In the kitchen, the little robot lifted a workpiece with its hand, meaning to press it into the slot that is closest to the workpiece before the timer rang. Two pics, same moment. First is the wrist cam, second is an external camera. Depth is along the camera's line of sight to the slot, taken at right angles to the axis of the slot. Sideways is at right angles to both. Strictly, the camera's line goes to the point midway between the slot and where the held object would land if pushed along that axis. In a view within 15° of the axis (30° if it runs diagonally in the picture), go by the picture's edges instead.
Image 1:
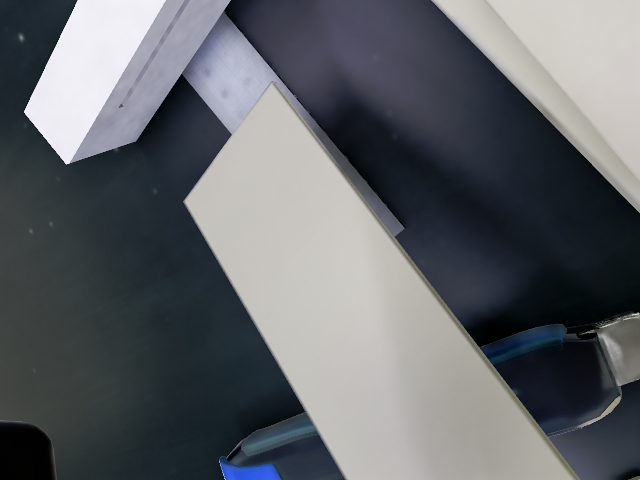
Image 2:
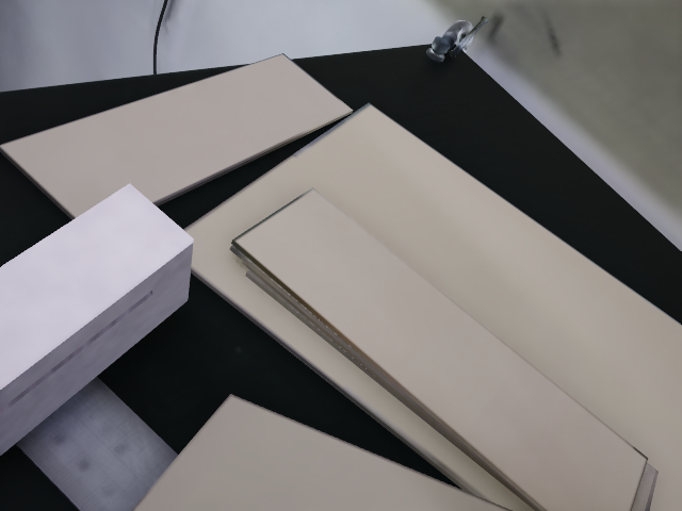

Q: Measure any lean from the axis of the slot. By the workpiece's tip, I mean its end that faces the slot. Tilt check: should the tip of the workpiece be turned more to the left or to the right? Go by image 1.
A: left
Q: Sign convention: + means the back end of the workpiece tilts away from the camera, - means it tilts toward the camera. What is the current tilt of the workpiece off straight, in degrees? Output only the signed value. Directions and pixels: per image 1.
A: -24
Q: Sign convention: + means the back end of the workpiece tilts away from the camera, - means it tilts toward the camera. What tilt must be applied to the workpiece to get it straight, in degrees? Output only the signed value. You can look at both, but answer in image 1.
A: +24
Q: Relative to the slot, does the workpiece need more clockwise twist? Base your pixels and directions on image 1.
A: No.
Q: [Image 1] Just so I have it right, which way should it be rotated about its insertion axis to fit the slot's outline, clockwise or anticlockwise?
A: Anticlockwise
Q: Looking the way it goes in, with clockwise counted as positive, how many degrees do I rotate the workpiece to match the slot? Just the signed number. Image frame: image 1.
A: -11
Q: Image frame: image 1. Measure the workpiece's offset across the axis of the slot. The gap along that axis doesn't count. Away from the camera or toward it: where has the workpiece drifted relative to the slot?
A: Away from it
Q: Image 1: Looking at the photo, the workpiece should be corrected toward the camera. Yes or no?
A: Yes
